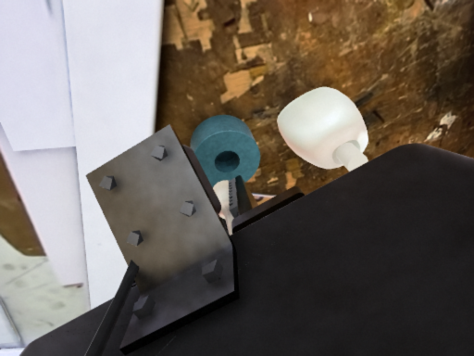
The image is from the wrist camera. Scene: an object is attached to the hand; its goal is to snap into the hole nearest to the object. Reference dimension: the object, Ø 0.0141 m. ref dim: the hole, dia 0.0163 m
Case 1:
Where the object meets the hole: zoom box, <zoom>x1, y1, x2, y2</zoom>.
<zoom>170, 120, 290, 240</zoom>
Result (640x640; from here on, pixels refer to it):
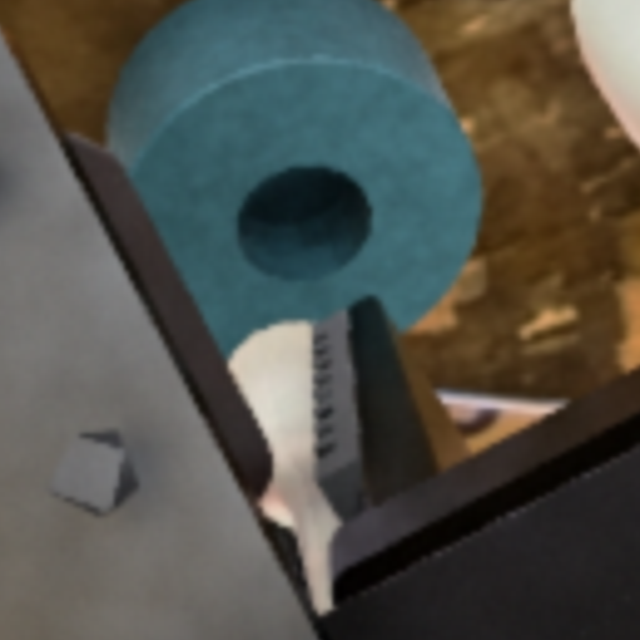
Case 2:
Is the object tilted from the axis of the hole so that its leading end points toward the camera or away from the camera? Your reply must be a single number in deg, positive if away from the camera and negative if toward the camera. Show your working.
If it were straight, the object would be seen about 38° from end-on
It's seen about 37° from end-on
Its tail end leans 38 - 37 = 1° toward the camera, so its leading end points away from the camera
Answer: +1
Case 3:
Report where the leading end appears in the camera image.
(291, 377)
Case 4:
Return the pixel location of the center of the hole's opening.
(304, 224)
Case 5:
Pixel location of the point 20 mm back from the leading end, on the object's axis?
(320, 499)
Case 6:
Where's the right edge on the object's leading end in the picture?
(357, 359)
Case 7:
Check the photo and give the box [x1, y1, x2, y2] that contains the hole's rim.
[236, 165, 372, 281]
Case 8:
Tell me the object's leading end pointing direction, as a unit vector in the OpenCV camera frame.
[-0.17, -0.56, 0.81]
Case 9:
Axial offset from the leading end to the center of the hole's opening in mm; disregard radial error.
28.7 mm
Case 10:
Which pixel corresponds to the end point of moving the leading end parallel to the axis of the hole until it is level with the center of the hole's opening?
(255, 233)
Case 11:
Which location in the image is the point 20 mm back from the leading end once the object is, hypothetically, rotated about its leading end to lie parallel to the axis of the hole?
(322, 502)
